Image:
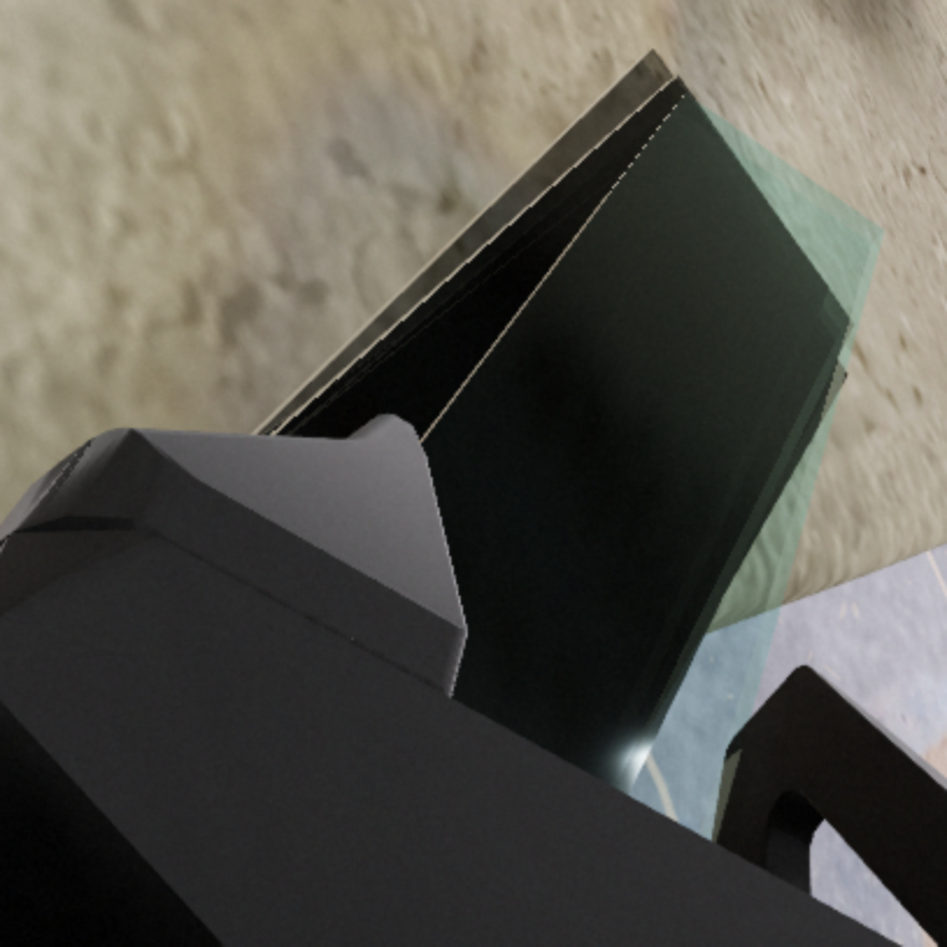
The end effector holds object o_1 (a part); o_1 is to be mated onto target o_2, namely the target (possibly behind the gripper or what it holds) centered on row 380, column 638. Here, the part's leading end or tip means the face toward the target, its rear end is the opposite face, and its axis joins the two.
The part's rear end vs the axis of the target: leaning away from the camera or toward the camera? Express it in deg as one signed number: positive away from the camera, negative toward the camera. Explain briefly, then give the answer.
Leading end at (685, 361)
10 mm back along its center line: (725, 320)
If it were straight, that would be at (736, 333)
The difference has a component of 0.7 px toward the camera
At about 3.35 px/mm, that's 0.7 / 3.35 = 0.2 mm
Its rear end leans asin(0.2 / 10) = 1° that way, so its leading end points away from the camera
Answer: -1
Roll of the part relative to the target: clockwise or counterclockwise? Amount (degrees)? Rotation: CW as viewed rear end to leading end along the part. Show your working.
Across its leading end, its midline runs from (558, 258) to (808, 461)
Matched to the target, that would run from (562, 254) to (806, 467)
So it's rolled about 4° counterclockwise
Answer: 4° counterclockwise
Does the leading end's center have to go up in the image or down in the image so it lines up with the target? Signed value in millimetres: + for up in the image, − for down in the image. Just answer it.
0.9
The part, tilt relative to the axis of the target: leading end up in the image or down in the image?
Down
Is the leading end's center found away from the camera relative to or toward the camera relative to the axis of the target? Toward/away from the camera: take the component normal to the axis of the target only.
Toward
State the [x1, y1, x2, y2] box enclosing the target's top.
[203, 73, 855, 928]
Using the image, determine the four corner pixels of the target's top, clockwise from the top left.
(203, 493), (677, 73), (855, 324), (567, 928)
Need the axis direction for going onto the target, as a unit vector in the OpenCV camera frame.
[-0.75, 0.44, 0.50]
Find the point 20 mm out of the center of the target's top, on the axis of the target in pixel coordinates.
(734, 327)
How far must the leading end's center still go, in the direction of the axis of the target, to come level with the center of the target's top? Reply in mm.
13.0 mm
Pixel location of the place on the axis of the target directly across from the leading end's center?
(700, 346)
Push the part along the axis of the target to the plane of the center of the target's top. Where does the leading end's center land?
(622, 395)
